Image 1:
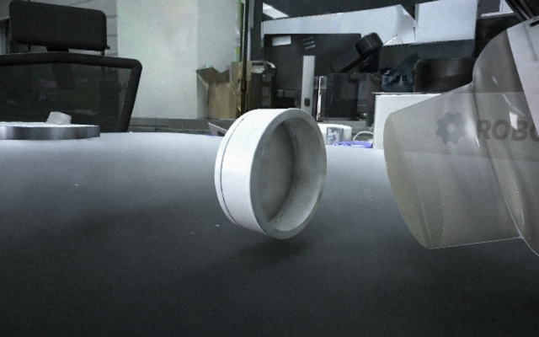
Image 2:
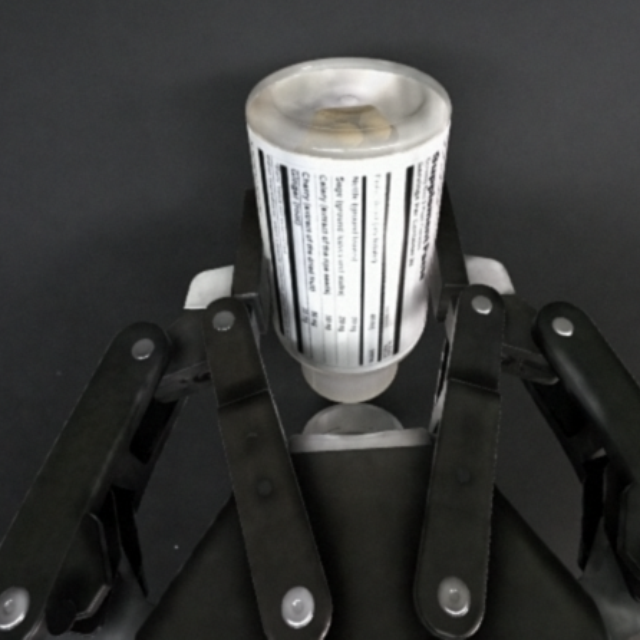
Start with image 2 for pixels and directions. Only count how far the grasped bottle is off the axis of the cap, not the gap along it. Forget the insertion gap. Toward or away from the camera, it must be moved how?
Away from the camera
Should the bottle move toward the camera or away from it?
away
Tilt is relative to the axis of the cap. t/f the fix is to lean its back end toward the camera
false
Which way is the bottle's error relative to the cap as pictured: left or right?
Left
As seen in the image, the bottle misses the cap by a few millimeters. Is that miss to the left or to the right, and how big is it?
To the left, 2 mm
